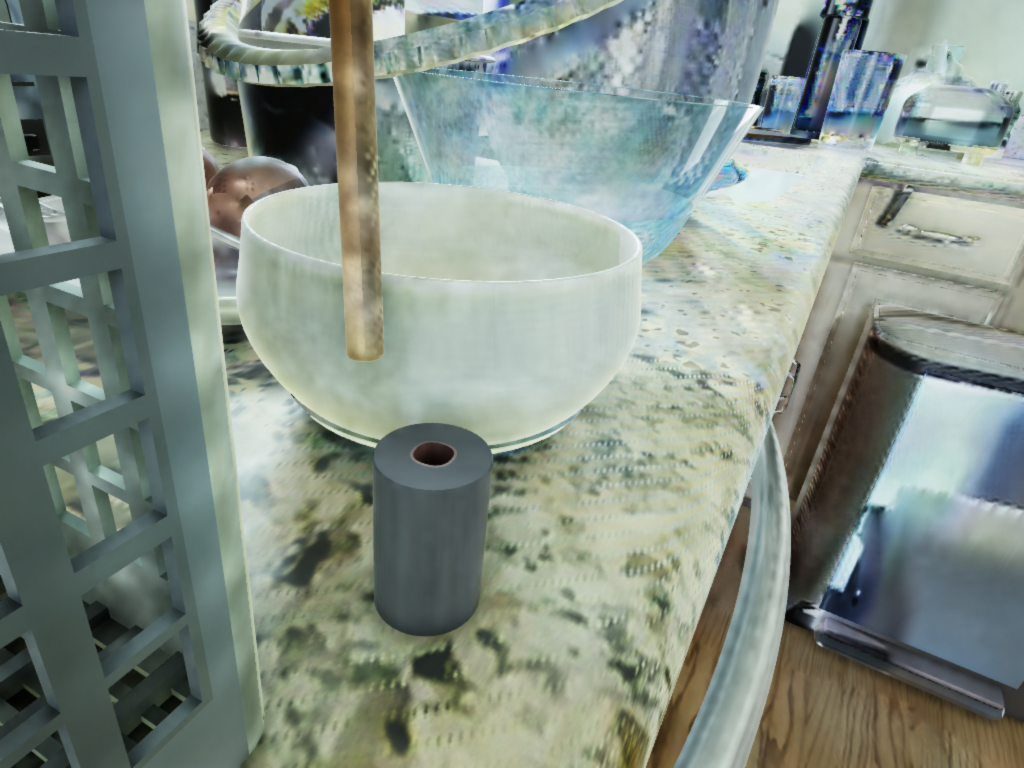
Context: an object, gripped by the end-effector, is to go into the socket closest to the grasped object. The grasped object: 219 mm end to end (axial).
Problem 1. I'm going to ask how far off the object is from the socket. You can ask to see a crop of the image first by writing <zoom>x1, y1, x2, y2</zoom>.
<zoom>160, 150, 610, 600</zoom>
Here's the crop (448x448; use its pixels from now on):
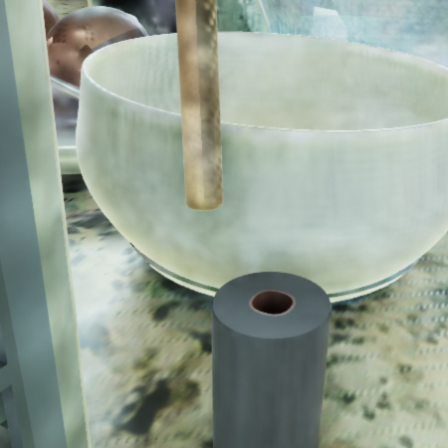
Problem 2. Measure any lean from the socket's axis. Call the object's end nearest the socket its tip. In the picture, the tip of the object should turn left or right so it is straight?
left
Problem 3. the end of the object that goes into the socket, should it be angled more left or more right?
left
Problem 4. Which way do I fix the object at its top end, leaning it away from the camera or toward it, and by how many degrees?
Toward the camera, 13.4°
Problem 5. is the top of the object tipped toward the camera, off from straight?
no
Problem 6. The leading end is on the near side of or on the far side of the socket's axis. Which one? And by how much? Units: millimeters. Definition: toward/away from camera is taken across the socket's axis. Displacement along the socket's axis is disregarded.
Near side, 5 mm
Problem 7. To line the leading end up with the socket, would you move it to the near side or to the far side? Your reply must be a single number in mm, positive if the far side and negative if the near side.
+5
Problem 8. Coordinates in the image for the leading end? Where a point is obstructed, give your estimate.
(204, 208)
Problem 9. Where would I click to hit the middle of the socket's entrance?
(272, 302)
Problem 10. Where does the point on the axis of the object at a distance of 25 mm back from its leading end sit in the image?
(197, 32)
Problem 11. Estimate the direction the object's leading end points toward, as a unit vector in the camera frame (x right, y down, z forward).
[-0.02, 0.97, 0.25]
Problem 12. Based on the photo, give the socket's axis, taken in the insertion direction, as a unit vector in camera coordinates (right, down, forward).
[-0.10, 0.88, 0.46]
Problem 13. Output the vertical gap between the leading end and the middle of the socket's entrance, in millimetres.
21 mm
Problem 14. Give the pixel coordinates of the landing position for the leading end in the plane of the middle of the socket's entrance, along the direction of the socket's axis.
(206, 320)
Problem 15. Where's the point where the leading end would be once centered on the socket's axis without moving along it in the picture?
(277, 195)
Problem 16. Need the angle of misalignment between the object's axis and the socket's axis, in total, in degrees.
13.6°
